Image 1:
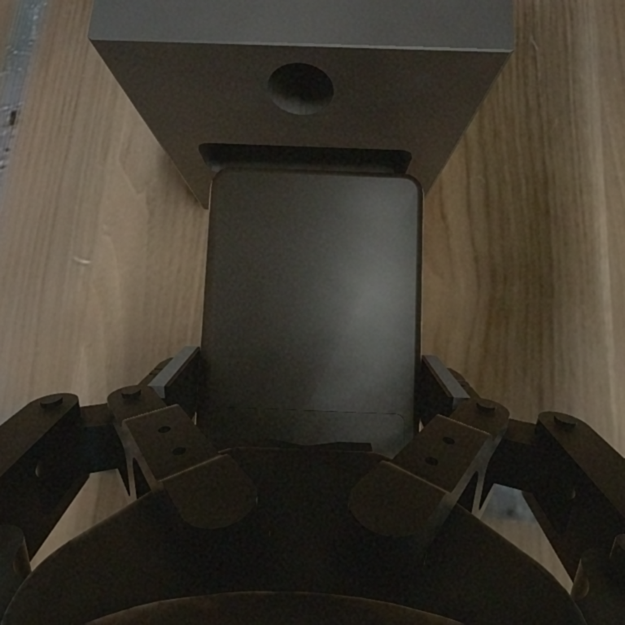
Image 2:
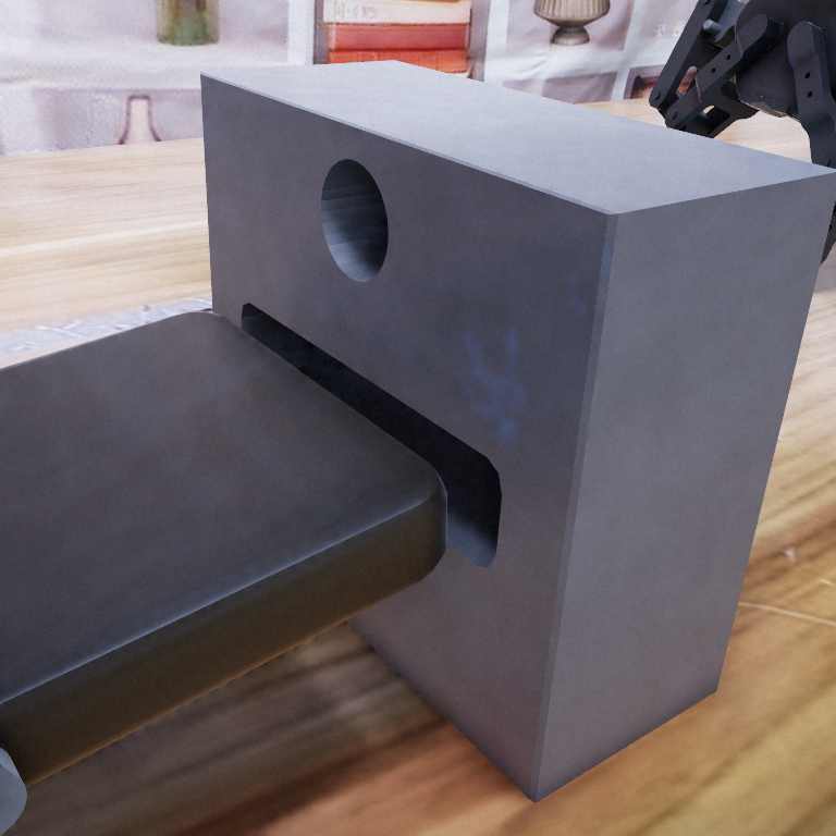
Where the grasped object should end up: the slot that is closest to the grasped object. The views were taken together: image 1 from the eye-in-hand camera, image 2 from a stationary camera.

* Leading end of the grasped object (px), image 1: (317, 175)
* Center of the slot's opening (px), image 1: (304, 162)
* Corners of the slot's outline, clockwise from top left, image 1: (194, 142), (415, 150), (402, 179), (209, 172)
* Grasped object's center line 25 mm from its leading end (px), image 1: (315, 235)
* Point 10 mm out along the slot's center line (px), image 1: (303, 183)
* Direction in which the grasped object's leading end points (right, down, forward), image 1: [0.04, -1.00, 0.08]
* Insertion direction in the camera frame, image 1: [0.05, -0.98, 0.18]
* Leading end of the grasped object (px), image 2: (323, 413)
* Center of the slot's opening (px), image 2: (350, 418)
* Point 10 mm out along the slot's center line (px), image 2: (306, 431)
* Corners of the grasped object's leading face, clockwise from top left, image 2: (220, 307), (454, 473), (454, 548), (228, 370)
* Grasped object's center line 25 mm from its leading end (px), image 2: (199, 462)
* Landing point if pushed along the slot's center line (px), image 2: (368, 400)
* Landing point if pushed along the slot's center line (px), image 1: (319, 153)
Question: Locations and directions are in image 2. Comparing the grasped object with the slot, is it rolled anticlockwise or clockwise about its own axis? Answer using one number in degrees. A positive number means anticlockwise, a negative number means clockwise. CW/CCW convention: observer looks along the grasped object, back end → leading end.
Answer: -1
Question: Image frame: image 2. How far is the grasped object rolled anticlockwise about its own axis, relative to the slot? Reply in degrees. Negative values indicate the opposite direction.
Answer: -1
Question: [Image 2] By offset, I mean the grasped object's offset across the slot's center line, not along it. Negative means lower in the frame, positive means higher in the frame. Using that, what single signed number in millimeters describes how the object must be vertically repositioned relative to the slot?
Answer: -2.4 mm
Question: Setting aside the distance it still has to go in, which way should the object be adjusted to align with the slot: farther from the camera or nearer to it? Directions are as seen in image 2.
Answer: Farther
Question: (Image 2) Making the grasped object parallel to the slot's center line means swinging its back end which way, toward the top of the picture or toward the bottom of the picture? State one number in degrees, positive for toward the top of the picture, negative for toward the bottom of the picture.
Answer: +5
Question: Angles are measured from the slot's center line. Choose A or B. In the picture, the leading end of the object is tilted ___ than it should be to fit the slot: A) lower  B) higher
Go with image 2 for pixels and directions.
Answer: B
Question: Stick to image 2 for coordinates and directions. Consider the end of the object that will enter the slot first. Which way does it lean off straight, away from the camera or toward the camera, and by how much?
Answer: Toward the camera, 3°
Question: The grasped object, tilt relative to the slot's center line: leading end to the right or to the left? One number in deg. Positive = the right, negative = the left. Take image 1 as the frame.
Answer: -1
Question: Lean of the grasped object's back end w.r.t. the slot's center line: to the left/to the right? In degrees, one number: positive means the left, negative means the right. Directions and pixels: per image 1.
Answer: -1
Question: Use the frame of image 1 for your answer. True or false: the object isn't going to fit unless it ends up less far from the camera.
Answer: False
